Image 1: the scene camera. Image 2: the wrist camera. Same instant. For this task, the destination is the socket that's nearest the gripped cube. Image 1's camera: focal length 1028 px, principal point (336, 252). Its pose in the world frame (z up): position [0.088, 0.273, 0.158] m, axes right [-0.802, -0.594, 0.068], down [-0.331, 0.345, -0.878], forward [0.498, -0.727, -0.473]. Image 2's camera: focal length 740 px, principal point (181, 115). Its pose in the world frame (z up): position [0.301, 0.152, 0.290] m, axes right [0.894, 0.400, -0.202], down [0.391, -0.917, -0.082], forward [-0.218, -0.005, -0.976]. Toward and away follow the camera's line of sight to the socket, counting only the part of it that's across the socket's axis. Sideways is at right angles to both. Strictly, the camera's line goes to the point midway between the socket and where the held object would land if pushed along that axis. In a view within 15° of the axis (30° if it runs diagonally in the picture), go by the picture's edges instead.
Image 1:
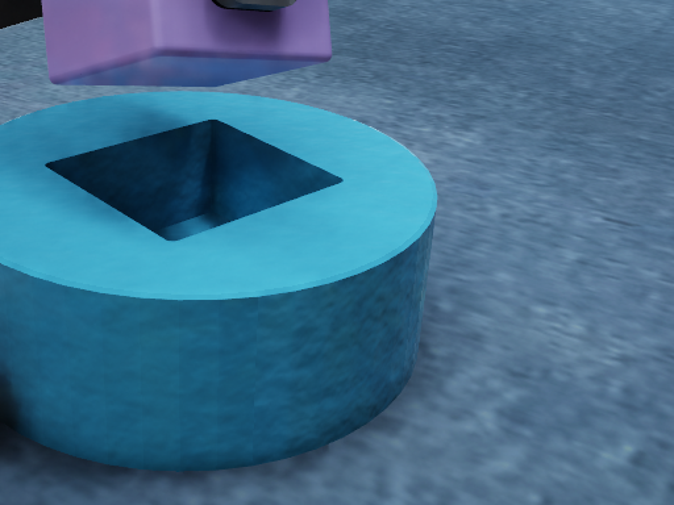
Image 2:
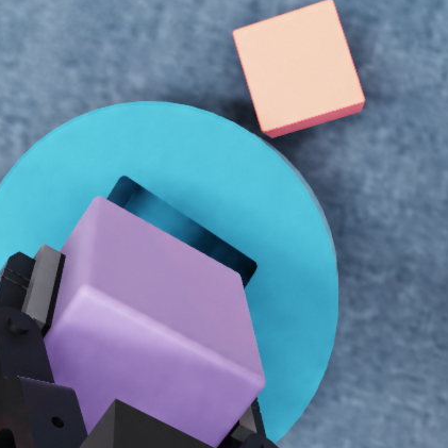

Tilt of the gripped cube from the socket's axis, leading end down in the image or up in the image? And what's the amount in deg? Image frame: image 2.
up, 26°
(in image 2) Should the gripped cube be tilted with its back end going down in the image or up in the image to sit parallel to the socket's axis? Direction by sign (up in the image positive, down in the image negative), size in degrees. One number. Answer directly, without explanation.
26
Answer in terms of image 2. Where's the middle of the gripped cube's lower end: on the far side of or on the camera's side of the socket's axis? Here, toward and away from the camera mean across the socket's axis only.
camera's side
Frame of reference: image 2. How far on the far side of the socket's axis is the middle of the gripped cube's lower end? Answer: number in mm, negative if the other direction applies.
-1.3
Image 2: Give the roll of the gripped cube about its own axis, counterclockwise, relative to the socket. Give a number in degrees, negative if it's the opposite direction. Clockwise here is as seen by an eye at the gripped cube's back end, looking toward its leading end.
-2
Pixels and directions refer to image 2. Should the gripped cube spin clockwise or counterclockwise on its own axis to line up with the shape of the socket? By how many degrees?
counterclockwise, 2°
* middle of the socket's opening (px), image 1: (195, 172)
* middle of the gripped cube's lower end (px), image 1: (191, 73)
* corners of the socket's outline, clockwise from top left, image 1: (41, 164), (214, 118), (346, 180), (171, 243)
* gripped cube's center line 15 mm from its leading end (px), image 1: (185, 13)
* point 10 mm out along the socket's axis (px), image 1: (195, 136)
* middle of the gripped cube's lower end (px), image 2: (124, 300)
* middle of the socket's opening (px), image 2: (144, 290)
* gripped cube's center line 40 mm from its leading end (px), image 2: (119, 388)
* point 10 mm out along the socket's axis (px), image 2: (136, 294)
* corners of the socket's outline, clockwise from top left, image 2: (122, 173), (259, 264), (166, 412), (35, 314)
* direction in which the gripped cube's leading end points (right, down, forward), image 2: [-0.05, -0.30, 0.95]
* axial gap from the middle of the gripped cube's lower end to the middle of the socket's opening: 27.1 mm
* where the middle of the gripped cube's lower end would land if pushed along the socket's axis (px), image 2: (147, 287)
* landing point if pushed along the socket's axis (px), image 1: (190, 173)
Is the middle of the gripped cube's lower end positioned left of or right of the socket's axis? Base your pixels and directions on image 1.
left
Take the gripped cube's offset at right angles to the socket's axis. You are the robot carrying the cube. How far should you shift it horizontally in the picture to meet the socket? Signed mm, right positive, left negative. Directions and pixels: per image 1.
+1.2 mm
